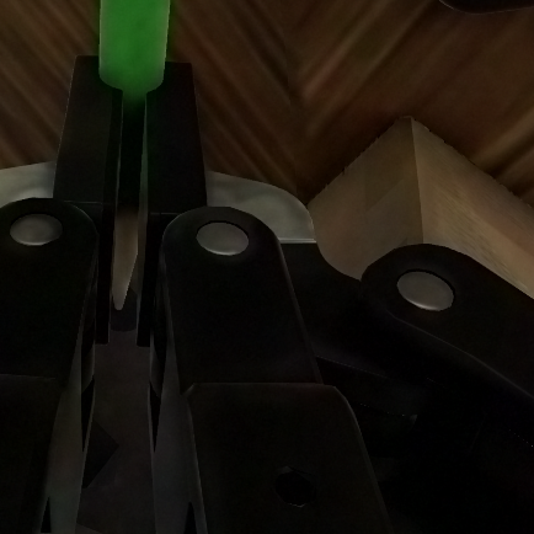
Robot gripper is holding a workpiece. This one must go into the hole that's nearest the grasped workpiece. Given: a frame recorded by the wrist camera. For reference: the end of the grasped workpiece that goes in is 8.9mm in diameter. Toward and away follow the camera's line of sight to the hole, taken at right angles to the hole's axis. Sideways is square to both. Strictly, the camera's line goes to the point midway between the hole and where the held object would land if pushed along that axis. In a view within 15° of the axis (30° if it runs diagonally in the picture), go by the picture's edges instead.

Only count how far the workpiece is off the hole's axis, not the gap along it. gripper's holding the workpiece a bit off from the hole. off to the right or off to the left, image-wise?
to the right
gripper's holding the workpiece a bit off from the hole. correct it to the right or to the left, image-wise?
to the left
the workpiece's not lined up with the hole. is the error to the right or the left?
to the right
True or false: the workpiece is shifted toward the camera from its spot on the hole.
True
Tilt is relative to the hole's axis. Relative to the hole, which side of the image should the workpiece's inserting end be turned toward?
Left
